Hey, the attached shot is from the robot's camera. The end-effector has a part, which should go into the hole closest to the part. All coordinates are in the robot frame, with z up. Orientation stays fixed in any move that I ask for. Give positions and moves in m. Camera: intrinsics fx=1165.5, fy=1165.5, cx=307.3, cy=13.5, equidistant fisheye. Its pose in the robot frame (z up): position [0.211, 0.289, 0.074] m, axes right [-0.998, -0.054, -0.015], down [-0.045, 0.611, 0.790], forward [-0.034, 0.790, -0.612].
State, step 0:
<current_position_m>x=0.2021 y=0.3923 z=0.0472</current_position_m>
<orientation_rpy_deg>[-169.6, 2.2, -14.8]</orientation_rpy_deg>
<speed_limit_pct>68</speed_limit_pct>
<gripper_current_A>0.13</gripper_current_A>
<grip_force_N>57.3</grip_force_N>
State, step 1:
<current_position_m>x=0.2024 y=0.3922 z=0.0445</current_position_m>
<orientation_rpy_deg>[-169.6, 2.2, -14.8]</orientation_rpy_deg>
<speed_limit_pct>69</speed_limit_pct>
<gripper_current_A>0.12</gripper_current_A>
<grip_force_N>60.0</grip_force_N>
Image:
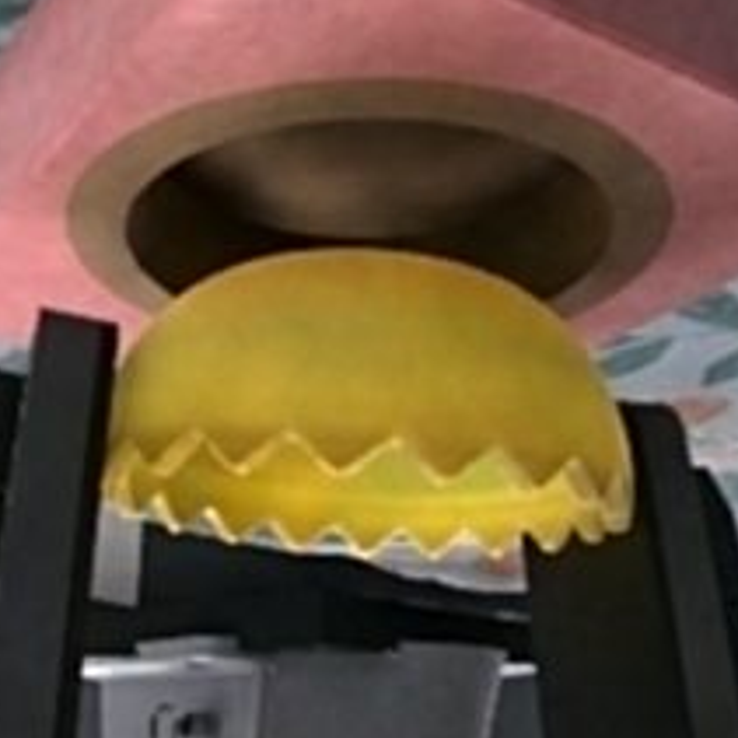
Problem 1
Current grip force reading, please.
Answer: 60.0 N

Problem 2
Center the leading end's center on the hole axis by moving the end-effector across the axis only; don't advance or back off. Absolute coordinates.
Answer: x=0.2024 y=0.3925 z=0.0445

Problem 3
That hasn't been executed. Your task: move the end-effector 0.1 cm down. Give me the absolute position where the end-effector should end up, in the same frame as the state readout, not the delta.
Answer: x=0.2024 y=0.3922 z=0.0435

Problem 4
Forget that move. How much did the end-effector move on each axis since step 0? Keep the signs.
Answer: x=0.0003 y=-0.0001 z=-0.0027

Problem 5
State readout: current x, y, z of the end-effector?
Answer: x=0.2024 y=0.3922 z=0.0445
